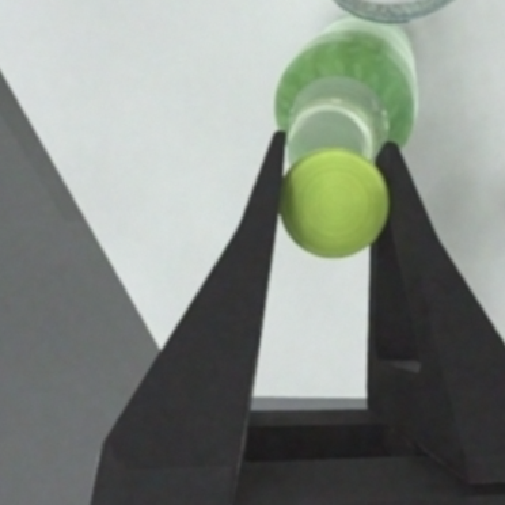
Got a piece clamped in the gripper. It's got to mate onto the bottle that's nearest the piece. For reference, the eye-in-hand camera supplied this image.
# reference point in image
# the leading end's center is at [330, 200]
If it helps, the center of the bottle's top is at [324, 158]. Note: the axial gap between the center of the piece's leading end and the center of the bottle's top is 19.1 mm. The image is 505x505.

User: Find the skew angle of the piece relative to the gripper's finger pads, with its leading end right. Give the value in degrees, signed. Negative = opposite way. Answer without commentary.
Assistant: 1

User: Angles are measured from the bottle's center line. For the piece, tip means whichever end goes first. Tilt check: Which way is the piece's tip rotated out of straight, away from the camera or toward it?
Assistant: The tip is rotated 31° away from the camera.

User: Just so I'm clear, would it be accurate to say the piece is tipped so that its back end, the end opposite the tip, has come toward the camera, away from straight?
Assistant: Yes

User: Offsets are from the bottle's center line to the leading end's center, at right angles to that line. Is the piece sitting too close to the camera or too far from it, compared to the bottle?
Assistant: Too far

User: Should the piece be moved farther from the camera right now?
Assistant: No
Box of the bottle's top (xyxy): [286, 121, 362, 191]
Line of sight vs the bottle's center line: 28°
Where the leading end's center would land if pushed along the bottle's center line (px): [339, 170]
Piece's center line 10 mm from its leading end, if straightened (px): [325, 219]
